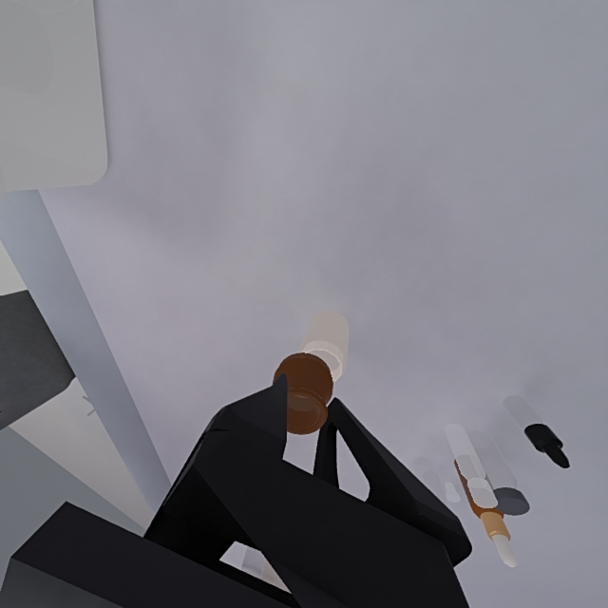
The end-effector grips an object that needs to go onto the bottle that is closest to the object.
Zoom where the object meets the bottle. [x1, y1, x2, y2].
[230, 290, 360, 420]
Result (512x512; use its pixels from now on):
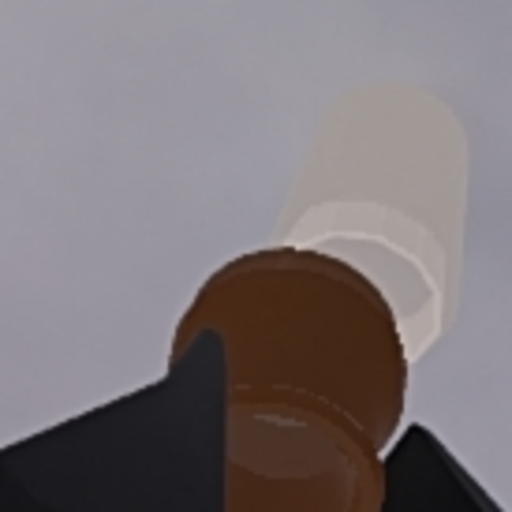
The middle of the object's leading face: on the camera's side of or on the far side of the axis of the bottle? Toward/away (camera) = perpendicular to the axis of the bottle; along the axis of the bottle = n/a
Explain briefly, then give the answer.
Leading end at [292, 340], bottle at [354, 304]
Gap along the axis ≈ 18.1 mm
Pushed straight on, it lands at [311, 279]
Its miss has a component of 11.3 px towards the camera
Scale that way ≈ 4.0 px/mm
Offset = 11.3 / 4.0 = 2.8 mm
=> camera's side
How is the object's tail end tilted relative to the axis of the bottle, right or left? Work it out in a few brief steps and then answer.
Leading end at [292, 340]
30 mm back along its center line: [272, 468]
If it were straight, that would be at [249, 476]
The difference has a component of 20.3 px right
At about 6.72 px/mm, that's 20.3 / 6.72 = 3.0 mm
Its tail end leans asin(3.0 / 30) = 6° that way, so its leading end points left
=> right
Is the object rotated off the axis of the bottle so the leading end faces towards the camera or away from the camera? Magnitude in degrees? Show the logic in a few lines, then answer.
Leading end at [292, 340]
30 mm back along its center line: [272, 468]
If it were straight, that would be at [249, 476]
The difference has a component of 12.5 px towards the camera
At about 4.71 px/mm, that's 12.5 / 4.71 = 2.7 mm
Its tail end leans asin(2.7 / 30) = 5° that way, so its leading end points away from the camera
=> 5° away
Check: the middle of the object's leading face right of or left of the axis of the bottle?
left
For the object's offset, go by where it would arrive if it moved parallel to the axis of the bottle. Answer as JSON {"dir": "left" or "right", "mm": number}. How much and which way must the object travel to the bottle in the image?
{"dir": "right", "mm": 9.7}
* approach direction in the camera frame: [0.21, -0.39, 0.90]
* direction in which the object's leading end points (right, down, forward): [0.10, -0.33, 0.94]
